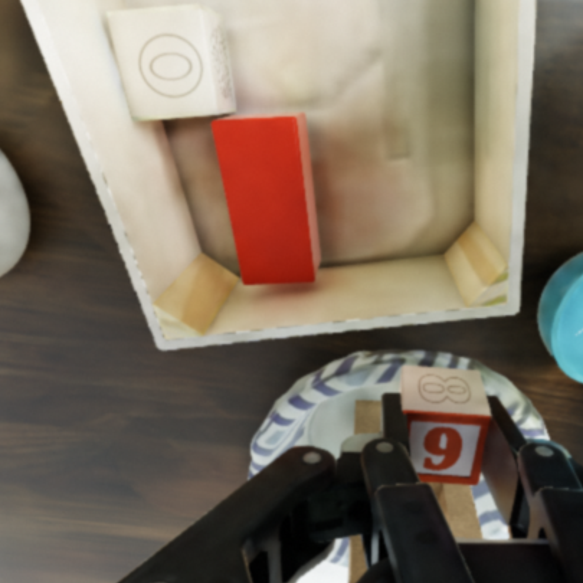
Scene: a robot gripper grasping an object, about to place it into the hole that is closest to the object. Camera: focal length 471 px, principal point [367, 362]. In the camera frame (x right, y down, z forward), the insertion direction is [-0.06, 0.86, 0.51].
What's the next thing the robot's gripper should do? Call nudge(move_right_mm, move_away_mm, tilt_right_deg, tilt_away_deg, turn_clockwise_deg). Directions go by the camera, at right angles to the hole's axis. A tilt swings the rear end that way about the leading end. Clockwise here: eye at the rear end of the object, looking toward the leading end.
nudge(-5.1, 2.3, 1, 0, -3)
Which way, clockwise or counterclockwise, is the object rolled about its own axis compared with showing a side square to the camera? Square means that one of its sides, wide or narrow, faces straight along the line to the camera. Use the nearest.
Counterclockwise
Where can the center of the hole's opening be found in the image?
[411, 508]
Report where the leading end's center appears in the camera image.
[433, 454]
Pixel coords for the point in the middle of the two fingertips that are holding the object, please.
[435, 420]
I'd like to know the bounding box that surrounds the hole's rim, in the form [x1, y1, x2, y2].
[374, 480, 453, 541]
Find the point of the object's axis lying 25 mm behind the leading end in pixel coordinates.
[442, 398]
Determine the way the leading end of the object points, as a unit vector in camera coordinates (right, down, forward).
[-0.04, 0.86, 0.51]
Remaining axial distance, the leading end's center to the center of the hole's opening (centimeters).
3.28 cm
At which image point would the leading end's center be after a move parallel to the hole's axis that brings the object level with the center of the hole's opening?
[423, 515]
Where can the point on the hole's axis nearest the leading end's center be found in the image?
[420, 447]
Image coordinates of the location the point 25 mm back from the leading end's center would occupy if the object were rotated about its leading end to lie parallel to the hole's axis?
[443, 398]
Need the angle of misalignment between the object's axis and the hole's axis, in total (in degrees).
0.8°
